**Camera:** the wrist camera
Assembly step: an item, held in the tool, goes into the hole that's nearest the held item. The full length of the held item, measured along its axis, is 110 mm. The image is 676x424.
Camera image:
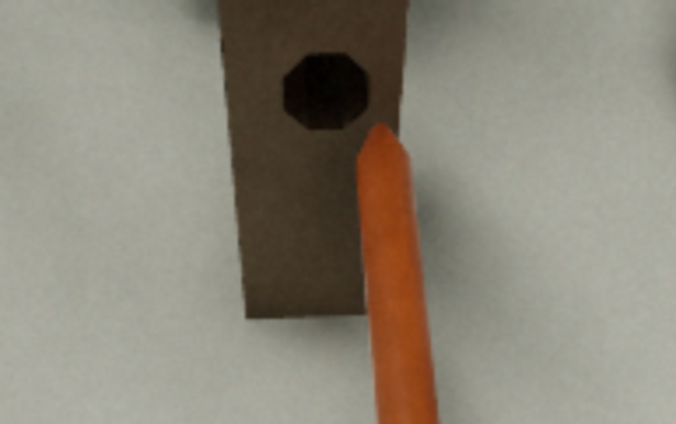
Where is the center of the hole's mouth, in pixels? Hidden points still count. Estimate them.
[326, 93]
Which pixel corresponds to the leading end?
[380, 132]
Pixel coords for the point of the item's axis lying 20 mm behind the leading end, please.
[391, 251]
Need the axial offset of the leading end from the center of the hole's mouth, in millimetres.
3
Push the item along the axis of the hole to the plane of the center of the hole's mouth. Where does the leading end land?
[378, 116]
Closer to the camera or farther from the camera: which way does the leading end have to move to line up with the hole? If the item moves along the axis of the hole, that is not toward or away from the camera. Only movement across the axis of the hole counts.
Closer
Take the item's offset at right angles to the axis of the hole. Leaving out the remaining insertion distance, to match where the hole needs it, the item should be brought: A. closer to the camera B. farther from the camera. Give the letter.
A
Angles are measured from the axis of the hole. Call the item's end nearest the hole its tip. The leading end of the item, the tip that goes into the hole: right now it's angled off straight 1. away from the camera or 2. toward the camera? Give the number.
1
